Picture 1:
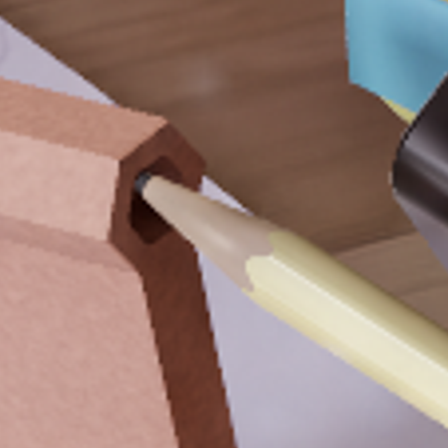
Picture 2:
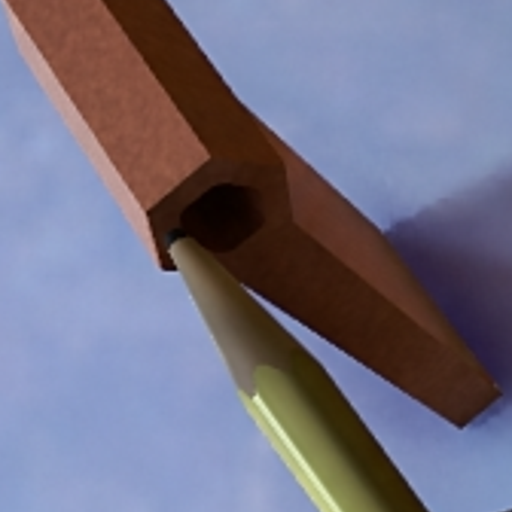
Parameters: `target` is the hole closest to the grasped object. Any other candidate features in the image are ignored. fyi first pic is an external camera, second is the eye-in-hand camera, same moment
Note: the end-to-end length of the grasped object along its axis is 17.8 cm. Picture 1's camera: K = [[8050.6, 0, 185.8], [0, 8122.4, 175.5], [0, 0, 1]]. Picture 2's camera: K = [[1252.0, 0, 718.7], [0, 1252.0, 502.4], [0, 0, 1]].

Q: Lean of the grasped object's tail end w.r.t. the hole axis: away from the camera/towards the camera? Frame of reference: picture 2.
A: away
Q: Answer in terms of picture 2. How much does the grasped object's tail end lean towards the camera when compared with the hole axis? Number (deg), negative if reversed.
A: -19
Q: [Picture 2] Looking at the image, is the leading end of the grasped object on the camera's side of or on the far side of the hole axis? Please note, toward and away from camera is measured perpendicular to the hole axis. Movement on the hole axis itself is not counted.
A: camera's side
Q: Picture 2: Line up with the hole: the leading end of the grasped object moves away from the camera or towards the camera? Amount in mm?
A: away, 4 mm
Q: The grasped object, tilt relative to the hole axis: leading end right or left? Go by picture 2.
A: left
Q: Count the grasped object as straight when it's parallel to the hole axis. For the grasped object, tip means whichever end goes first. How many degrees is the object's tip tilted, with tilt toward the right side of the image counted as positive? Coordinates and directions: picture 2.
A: -2°
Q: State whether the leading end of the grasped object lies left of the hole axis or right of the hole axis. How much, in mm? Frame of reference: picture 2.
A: left, 4 mm
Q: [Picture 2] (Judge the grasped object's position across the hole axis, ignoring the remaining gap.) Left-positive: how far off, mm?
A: 4 mm
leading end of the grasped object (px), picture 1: (138, 179)
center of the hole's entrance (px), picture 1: (156, 200)
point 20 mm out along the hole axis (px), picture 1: (324, 243)
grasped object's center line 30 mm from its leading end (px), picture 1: (386, 339)
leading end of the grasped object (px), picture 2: (170, 230)
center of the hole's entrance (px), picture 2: (223, 218)
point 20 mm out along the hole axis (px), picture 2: (327, 370)
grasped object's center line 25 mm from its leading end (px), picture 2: (336, 457)
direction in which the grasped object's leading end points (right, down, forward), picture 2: [-0.59, -0.80, 0.03]
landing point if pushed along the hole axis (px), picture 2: (163, 219)
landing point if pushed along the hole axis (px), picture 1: (125, 176)
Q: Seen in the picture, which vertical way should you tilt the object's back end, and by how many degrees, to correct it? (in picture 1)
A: Up, 16°
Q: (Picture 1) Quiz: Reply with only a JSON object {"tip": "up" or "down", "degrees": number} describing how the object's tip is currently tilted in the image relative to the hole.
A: {"tip": "up", "degrees": 16}
